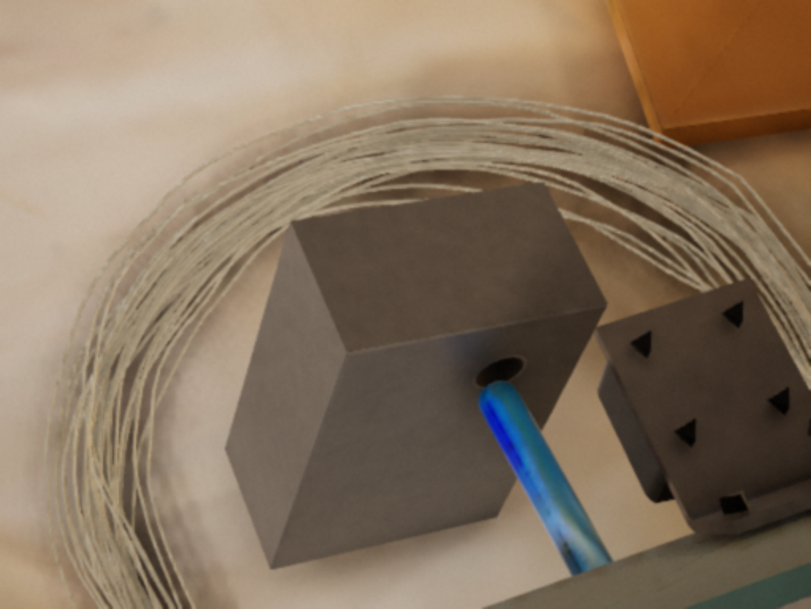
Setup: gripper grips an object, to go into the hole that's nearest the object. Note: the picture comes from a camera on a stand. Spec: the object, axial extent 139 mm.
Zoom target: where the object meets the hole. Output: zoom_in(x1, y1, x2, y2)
zoom_in(380, 320, 580, 520)
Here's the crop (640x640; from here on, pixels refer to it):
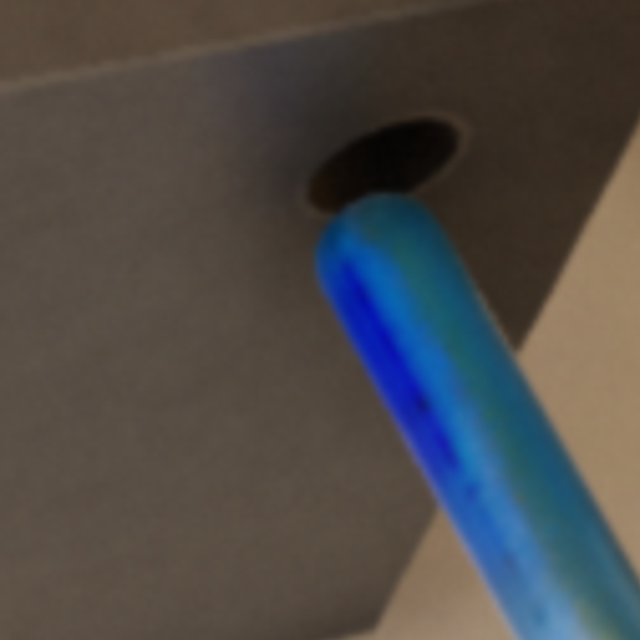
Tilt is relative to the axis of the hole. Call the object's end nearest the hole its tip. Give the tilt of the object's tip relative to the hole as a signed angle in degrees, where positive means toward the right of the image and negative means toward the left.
-2.8°
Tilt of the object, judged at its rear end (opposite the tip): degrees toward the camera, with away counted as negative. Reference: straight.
8.0°
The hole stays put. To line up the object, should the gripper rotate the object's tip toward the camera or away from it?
Rotate the tip 8.0° toward the camera.
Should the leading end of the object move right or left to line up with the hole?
Right
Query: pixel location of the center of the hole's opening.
(383, 166)
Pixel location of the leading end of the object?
(362, 222)
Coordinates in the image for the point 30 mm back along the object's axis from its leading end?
(545, 555)
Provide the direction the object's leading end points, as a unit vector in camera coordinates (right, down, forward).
[-0.37, -0.69, 0.62]
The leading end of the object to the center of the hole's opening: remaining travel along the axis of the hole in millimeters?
3.4 mm
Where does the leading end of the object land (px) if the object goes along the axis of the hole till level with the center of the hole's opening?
(343, 181)
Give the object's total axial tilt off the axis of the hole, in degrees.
8.5°
